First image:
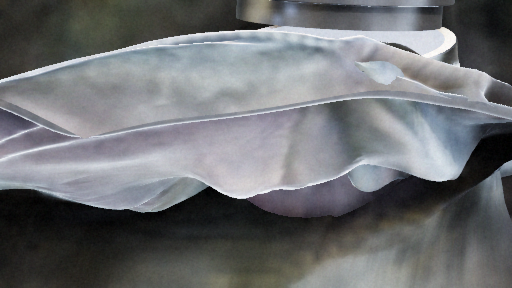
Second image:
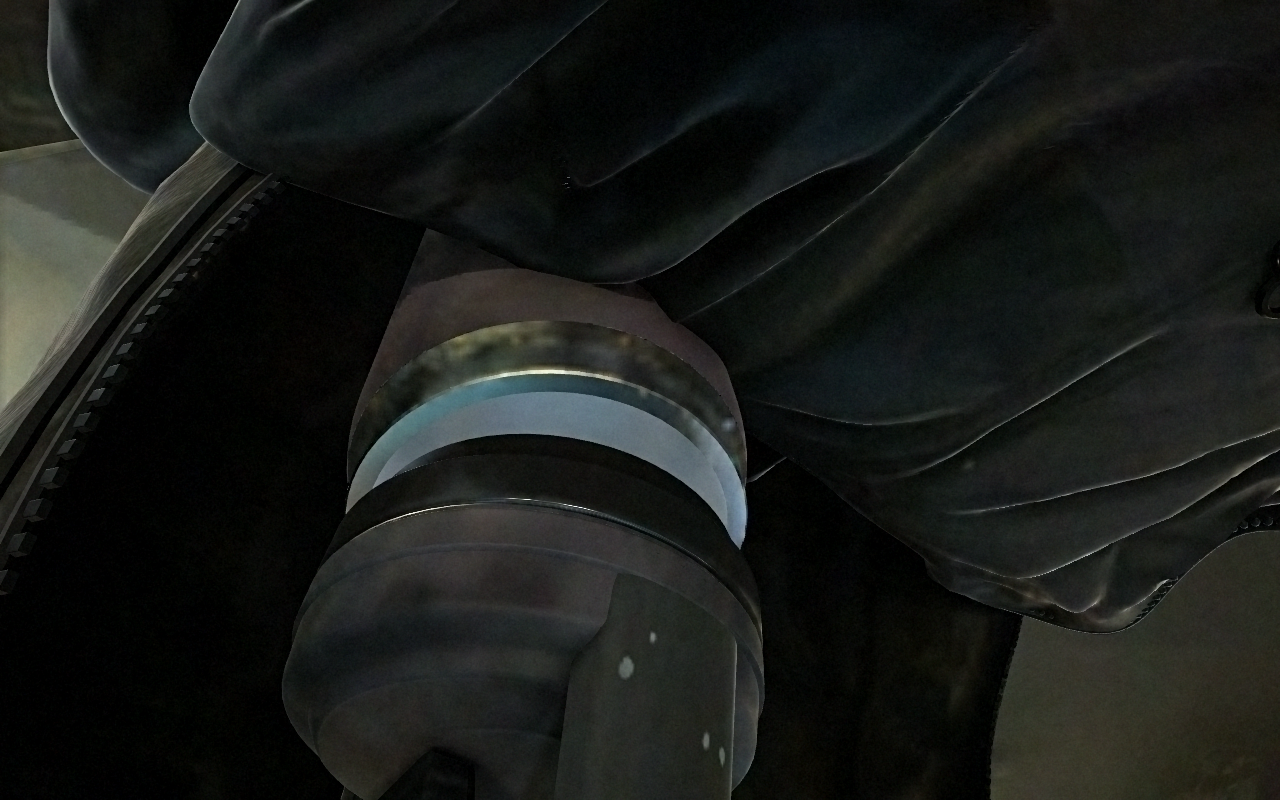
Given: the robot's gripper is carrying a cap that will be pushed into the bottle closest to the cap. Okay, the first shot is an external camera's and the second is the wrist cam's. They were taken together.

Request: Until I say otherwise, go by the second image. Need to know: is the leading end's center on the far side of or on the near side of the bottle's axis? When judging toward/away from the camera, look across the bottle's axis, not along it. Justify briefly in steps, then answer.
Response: The second image: leading end at [552, 567], bottle at [551, 537]
The first image: leading end at [338, 21], bottle at [341, 42]
Let g be the gap along the axis, d the offset away from the second image's camera, and s the offset to the right in the second image
s ≈ 0.4 mm
In the second image it looks 5.6 mm out along the axis: 0.71 g + 0.7 d = 5.6
In the first image it looks 7.0 mm out along the axis: 0.97 g + 0.22 d - 0.08 s = 7.0
Solving: g = 7.1 mm, d = 0.8 mm
=> Far side
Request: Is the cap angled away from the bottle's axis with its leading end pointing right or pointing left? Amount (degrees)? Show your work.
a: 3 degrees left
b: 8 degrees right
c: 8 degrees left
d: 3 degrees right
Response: Leading end at [552, 567]
30 mm back along its center line: [523, 721]
If it were straight, that would be at [550, 712]
The difference has a component of 27.8 px left
At about 6.39 px/mm, that's 27.8 / 6.39 = 4.4 mm
Its tail end leans asin(4.4 / 30) = 8° that way, so its leading end points right
=> b
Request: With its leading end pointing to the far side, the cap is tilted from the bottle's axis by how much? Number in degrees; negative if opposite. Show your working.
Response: Leading end at [552, 567]
30 mm back along its center line: [523, 721]
If it were straight, that would be at [550, 712]
The difference has a component of 11.2 px to the far side
At about 3.64 px/mm, that's 11.2 / 3.64 = 3.1 mm
Its tail end leans asin(3.1 / 30) = 6° that way, so its leading end points to the near side
=> -6
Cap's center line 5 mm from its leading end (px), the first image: [339, 7]
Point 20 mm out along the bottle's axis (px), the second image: [550, 620]
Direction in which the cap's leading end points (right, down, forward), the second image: [0.07, -0.65, 0.76]
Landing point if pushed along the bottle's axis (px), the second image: [553, 540]
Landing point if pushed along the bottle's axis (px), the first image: [339, 42]
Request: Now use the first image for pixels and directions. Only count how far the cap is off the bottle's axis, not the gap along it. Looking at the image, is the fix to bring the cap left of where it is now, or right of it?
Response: The fix is to bring it right.
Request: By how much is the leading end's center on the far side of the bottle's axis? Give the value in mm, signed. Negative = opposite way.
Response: +0.7
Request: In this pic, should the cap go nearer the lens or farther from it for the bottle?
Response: Nearer
